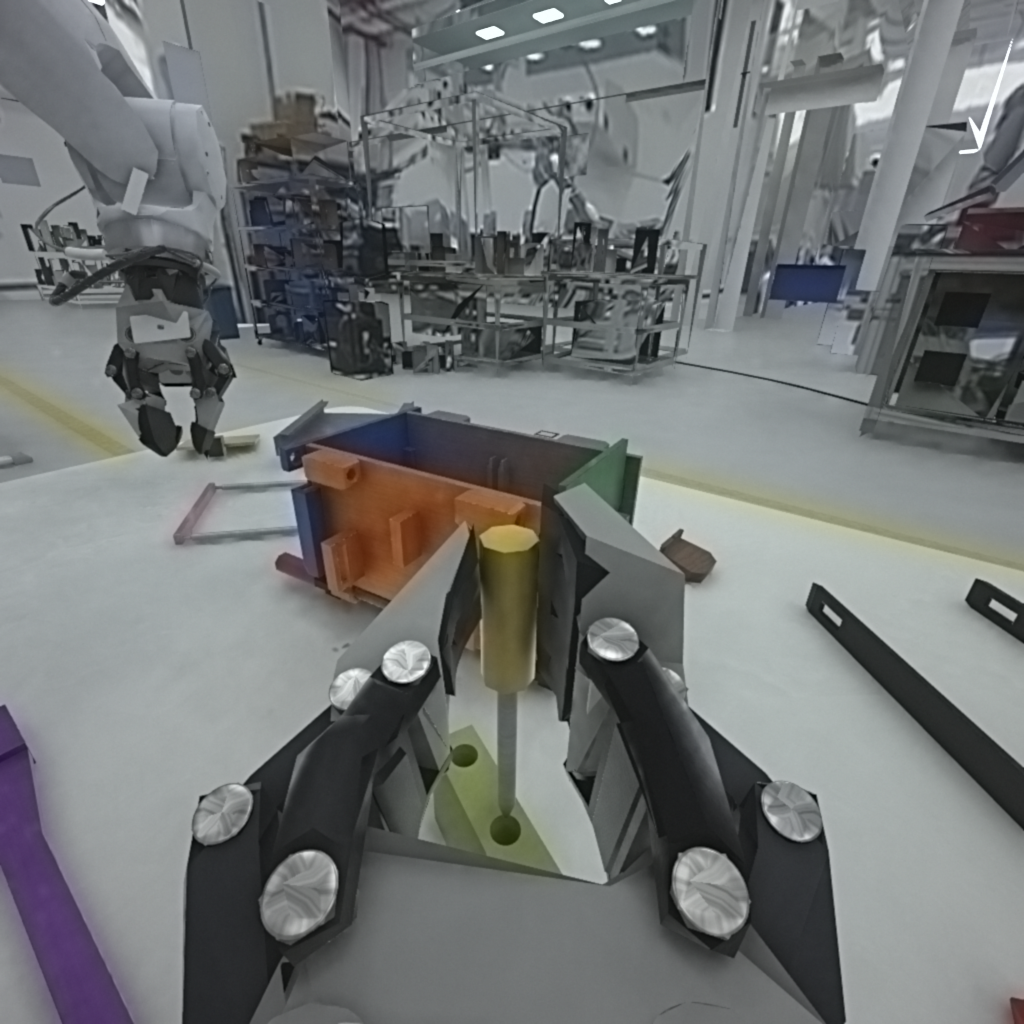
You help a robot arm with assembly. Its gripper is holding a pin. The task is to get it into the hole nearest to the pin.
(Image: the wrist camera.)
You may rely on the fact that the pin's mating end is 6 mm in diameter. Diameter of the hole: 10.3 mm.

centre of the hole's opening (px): (505, 829)
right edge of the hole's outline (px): (521, 830)
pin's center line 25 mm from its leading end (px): (506, 762)
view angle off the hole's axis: 33°
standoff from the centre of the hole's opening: 1 mm
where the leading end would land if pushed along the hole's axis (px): (506, 818)
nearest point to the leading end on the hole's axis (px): (505, 826)
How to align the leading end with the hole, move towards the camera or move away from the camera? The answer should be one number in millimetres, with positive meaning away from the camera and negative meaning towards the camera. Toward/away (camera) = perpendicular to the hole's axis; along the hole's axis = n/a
-4
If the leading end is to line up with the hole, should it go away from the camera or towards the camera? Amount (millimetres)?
towards, 4 mm
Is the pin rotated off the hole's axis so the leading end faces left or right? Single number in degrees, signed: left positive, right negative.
-1
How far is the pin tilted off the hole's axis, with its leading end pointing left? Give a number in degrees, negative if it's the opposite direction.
-1
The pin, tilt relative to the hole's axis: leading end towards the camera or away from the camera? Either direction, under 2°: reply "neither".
neither
